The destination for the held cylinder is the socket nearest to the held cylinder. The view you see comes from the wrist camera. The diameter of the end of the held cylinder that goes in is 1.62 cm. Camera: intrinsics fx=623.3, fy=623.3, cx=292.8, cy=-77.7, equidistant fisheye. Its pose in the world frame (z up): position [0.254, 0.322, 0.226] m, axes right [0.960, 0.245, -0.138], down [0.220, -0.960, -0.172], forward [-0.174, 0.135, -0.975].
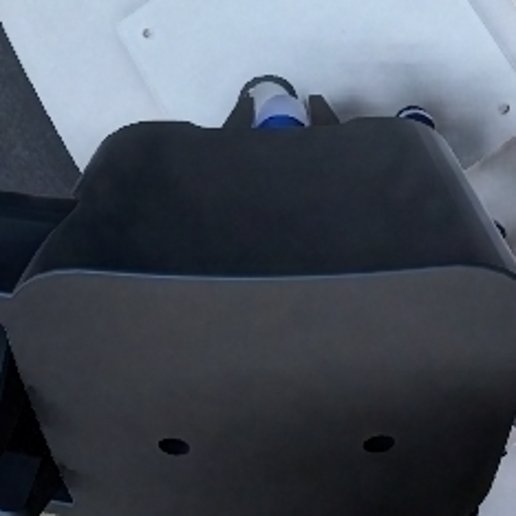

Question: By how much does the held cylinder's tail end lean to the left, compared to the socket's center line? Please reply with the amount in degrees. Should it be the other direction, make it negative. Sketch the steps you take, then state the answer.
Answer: Leading end at (282, 117)
10 mm back along its center line: (282, 122)
If it were straight, that would be at (277, 122)
The difference has a component of 4.5 px to the right
At about 3.11 px/mm, that's 4.5 / 3.11 = 1.4 mm
Its tail end leans asin(1.4 / 10) = 8° that way, so its leading end points to the left
So: -8

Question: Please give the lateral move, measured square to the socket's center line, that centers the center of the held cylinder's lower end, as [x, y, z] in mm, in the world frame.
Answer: [-6.4, 1.6, 0.0]

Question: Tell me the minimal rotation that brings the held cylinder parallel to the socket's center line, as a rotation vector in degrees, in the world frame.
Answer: [2, -8, 0]

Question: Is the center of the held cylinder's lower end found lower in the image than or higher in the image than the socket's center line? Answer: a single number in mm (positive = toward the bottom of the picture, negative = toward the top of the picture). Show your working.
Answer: Leading end at (282, 117), socket at (267, 106)
Gap along the axis ≈ 4.4 mm
Pushed straight in, it lands at (284, 116)
Its miss has a component of 9.0 px toward the bottom of the picture
Scale that way ≈ 2.86 px/mm
Offset = 9.0 / 2.86 = 3.1 mm
So: 3.1

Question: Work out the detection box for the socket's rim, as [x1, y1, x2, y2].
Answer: [243, 81, 292, 131]

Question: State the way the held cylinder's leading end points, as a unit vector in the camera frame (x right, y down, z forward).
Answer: [-0.01, 0.17, 0.99]

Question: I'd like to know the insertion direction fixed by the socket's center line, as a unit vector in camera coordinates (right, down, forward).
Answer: [0.14, 0.17, 0.98]
